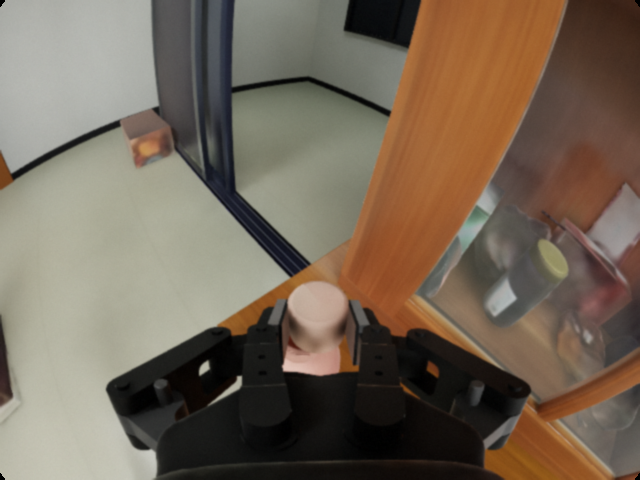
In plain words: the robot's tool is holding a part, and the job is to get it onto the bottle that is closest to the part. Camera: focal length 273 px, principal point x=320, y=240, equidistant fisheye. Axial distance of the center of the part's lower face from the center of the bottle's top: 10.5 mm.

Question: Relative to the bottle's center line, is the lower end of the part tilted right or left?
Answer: right
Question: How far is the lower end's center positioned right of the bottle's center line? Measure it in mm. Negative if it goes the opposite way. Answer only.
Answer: 9.2
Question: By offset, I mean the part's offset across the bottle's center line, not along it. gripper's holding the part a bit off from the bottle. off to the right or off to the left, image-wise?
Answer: to the right
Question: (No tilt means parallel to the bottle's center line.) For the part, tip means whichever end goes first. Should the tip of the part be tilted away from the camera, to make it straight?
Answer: Yes
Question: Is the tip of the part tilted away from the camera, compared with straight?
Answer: No
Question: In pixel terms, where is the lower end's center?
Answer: x=317, y=329
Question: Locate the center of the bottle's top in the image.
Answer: x=301, y=331
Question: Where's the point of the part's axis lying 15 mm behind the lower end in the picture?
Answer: x=317, y=315
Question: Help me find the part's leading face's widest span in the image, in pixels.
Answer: 55
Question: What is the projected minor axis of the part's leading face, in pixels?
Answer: 45
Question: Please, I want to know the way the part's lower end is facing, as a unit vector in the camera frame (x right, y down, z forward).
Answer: [-0.03, 0.79, 0.61]
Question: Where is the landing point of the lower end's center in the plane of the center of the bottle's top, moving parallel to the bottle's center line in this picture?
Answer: x=315, y=335
